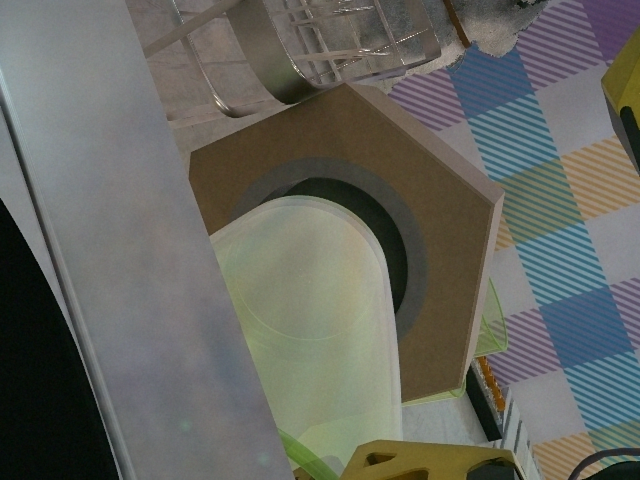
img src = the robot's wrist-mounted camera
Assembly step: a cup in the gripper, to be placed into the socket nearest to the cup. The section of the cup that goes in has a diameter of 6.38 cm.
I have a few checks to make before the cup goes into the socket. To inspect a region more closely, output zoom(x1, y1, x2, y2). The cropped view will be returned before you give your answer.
zoom(190, 60, 570, 440)
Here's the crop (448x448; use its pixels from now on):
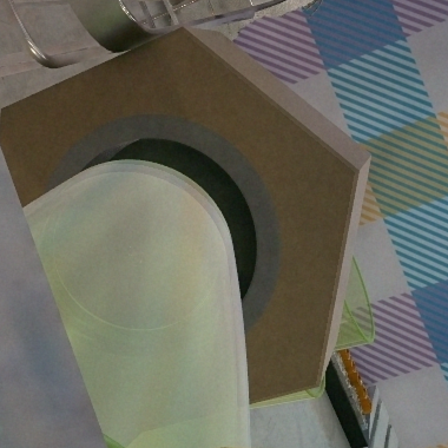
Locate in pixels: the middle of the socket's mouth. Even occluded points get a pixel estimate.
(153, 242)
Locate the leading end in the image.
(135, 252)
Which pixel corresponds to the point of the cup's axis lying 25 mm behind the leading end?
(118, 288)
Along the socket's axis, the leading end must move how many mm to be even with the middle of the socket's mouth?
17 mm
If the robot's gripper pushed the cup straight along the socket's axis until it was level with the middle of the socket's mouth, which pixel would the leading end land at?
(153, 241)
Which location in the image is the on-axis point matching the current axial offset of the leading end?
(135, 254)
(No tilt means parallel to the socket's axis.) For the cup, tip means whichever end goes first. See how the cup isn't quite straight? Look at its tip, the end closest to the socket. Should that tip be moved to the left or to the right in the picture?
Right
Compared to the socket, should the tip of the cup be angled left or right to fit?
Right.
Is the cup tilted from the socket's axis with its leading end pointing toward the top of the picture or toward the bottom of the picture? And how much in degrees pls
Up, 10 degrees
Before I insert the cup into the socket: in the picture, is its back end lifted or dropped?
Dropped
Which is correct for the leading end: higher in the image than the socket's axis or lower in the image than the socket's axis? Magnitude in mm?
Higher, 1 mm
